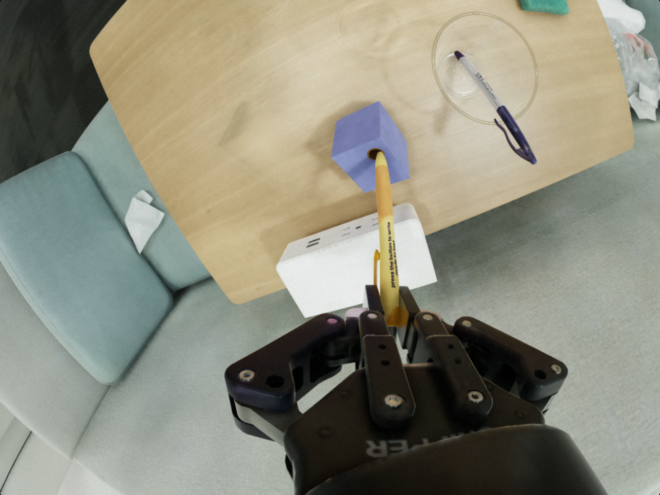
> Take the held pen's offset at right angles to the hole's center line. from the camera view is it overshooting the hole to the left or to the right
to the right
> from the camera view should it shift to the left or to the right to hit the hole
to the left
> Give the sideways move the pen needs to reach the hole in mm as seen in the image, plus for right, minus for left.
-3.4 mm
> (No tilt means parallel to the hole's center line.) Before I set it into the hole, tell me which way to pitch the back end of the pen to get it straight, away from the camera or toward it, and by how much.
Toward the camera by 3°
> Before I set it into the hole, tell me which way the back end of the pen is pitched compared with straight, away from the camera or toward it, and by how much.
Away from the camera by 3°
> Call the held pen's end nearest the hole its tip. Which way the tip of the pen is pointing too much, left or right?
It points too much to the left.
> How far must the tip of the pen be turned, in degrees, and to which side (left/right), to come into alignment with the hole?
4 degrees, right
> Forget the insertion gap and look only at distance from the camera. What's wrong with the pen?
Too close to the camera.
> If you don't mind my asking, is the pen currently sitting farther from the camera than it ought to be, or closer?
closer
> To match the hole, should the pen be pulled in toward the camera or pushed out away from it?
Pushed out
